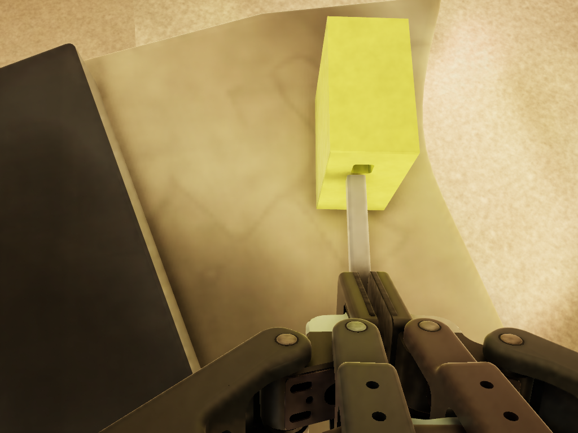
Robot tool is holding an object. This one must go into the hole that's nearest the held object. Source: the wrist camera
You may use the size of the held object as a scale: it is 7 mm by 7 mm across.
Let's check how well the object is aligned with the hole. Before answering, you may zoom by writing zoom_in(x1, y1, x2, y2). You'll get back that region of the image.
zoom_in(290, 150, 400, 260)
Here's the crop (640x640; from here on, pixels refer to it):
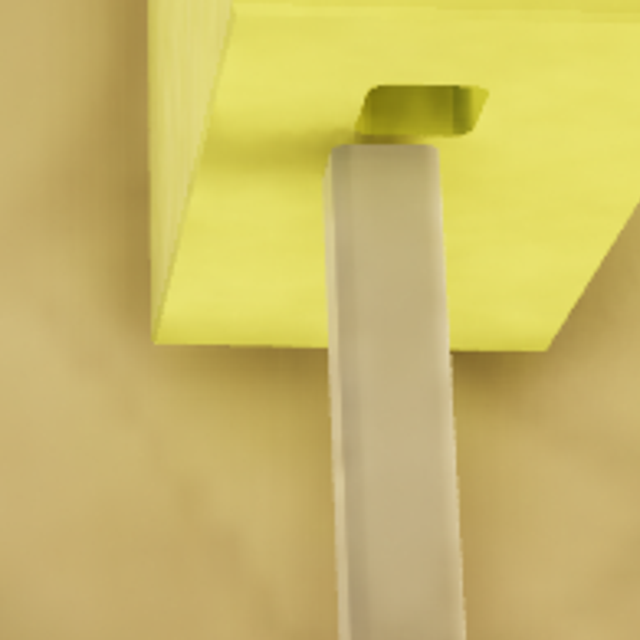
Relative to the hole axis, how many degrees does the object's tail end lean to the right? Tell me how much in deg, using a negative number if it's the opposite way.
0
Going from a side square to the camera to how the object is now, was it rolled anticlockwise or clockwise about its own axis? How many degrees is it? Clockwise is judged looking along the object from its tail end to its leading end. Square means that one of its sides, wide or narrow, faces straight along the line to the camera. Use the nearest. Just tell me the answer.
Clockwise, 9°
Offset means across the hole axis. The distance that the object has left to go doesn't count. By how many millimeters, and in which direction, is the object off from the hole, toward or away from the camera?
5.3 mm away from the camera
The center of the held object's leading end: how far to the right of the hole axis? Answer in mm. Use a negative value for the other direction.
-2.8
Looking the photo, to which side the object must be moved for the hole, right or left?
Right
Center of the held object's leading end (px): (379, 167)
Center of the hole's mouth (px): (421, 111)
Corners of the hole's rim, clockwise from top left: (370, 83), (493, 86), (469, 137), (351, 134)
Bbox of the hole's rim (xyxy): [351, 83, 493, 137]
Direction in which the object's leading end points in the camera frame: [0.01, -0.94, 0.35]
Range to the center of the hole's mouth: 18.4 cm
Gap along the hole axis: 1.5 mm
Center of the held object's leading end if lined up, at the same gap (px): (421, 132)
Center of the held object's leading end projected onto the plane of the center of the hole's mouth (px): (379, 147)
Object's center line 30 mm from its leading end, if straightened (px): (396, 614)
